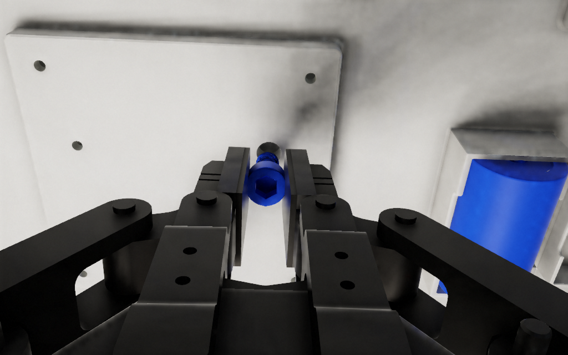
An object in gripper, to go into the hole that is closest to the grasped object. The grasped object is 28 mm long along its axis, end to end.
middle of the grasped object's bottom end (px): (267, 162)
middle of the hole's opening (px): (269, 153)
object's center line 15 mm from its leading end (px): (266, 174)
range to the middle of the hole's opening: 18.3 cm
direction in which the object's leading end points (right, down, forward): [-0.01, -0.30, 0.95]
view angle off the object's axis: 16°
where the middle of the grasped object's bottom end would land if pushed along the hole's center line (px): (267, 158)
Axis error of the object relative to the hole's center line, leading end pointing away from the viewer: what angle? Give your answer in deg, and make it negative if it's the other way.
13
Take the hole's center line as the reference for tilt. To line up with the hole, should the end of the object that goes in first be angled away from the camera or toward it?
toward
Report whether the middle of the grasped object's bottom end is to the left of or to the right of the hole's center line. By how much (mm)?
0.3 mm left
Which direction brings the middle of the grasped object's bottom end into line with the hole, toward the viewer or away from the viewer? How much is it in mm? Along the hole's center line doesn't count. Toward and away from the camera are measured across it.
2.2 mm toward
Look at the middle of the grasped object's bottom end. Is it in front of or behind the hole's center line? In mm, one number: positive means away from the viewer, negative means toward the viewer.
2.2
